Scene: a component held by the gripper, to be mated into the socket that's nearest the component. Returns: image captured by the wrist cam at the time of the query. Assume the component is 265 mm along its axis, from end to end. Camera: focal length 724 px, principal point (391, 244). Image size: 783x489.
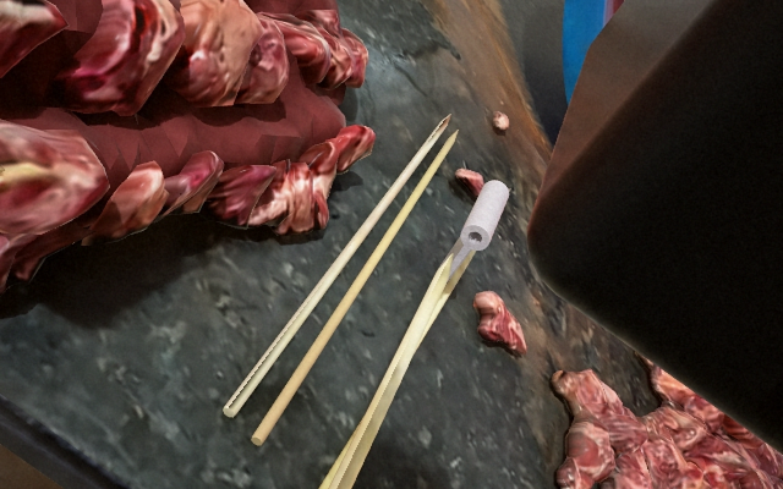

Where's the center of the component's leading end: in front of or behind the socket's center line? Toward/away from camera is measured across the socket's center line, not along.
In front
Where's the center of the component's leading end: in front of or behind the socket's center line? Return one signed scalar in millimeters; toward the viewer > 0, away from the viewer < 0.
2
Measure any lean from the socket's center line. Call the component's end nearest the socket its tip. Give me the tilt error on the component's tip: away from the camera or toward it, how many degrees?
Away from the camera, 4°
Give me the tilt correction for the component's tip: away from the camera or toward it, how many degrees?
Toward the camera, 4°
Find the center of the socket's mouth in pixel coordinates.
(475, 238)
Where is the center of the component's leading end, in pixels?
(452, 253)
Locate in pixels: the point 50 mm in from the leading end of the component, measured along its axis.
(415, 331)
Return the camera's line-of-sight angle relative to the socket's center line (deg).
34°
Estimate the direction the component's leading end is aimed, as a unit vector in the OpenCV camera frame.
[0.30, -0.47, 0.83]
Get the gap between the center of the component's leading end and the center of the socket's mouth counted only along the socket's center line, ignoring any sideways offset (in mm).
18 mm
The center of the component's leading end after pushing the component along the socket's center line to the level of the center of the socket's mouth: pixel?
(464, 228)
